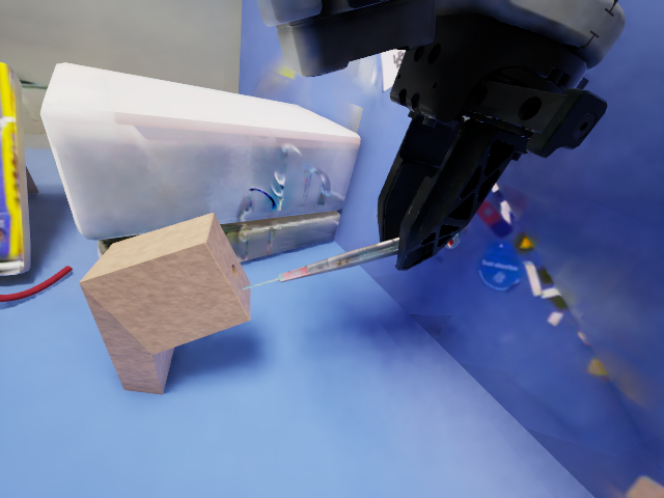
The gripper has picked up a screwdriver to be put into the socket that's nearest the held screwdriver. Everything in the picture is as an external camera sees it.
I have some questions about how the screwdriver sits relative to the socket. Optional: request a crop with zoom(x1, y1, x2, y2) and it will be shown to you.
zoom(210, 240, 320, 350)
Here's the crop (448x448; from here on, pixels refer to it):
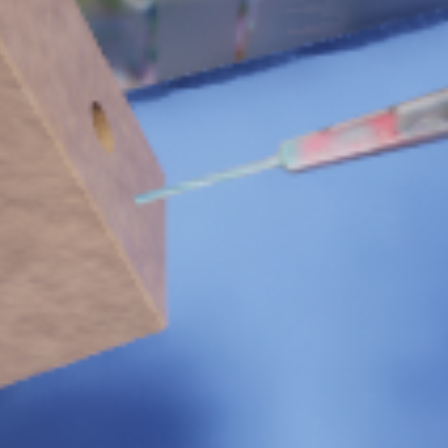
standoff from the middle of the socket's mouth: 0.8 mm
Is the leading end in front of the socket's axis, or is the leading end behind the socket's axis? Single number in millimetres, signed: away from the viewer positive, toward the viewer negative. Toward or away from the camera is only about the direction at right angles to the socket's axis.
0.9
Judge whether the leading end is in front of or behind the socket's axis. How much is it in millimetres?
behind, 0.9 mm
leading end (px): [135, 200]
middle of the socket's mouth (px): [101, 126]
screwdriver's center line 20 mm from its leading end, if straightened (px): [288, 148]
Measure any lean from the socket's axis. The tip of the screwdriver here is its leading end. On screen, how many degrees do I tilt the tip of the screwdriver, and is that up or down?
3°, down
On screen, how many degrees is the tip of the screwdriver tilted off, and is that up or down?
3°, up
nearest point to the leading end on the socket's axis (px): [107, 124]
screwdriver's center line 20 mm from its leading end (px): [291, 157]
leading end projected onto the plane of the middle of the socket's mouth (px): [129, 202]
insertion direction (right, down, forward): [-0.94, 0.32, -0.10]
